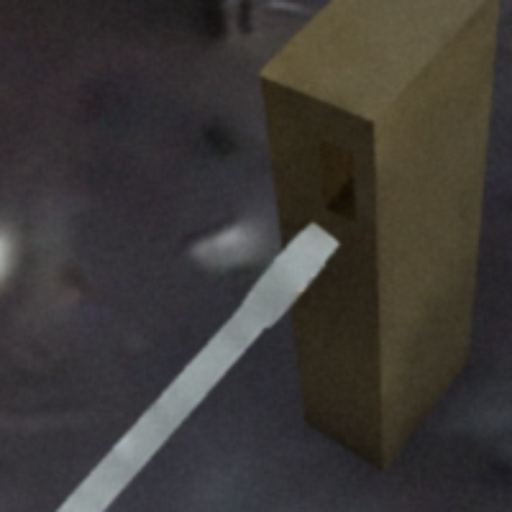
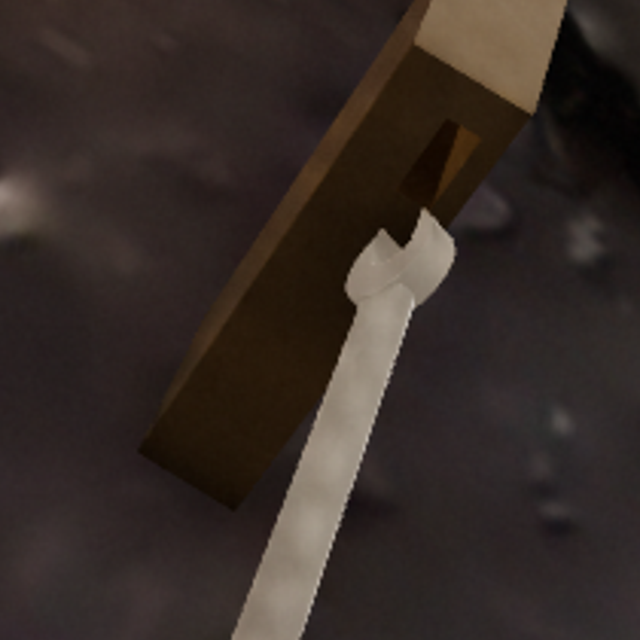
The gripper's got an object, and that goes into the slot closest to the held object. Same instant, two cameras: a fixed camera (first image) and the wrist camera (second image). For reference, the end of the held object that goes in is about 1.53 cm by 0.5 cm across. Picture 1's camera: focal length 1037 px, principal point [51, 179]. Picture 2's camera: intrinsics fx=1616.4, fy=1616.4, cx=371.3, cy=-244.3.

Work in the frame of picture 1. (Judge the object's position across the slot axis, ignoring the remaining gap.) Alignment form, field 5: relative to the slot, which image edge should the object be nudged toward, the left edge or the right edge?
Left edge

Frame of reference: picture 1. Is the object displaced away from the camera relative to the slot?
Yes

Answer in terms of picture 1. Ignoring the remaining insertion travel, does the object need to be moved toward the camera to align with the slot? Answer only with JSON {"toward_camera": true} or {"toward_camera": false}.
{"toward_camera": true}

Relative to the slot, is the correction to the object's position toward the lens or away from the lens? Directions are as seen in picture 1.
Toward the lens

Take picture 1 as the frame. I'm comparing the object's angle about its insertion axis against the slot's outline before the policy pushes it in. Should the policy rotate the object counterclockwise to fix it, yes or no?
Yes.
